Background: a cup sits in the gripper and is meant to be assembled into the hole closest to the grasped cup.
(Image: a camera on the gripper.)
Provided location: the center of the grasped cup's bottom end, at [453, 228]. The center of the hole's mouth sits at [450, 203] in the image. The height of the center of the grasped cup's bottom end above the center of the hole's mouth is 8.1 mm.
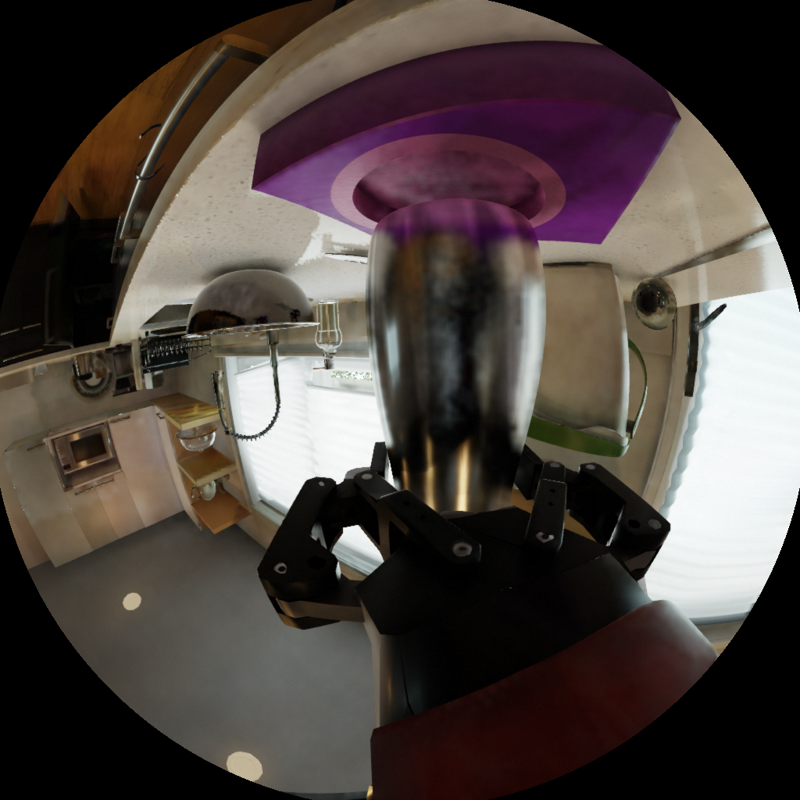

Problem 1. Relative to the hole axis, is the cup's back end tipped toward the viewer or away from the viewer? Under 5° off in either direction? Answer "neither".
neither
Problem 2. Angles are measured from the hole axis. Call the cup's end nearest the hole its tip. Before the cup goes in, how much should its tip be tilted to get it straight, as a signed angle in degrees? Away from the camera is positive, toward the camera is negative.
+2°
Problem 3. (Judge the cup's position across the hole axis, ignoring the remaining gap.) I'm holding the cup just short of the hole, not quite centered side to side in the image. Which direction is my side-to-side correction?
Leftward.
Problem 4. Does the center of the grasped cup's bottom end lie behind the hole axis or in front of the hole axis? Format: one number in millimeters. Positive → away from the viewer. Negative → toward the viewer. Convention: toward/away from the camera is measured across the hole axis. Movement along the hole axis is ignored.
12
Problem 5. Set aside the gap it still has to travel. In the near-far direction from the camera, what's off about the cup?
It's too far from the camera.
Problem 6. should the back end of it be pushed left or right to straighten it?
left
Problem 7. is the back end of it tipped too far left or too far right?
right
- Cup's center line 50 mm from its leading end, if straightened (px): [455, 326]
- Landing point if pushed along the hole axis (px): [452, 213]
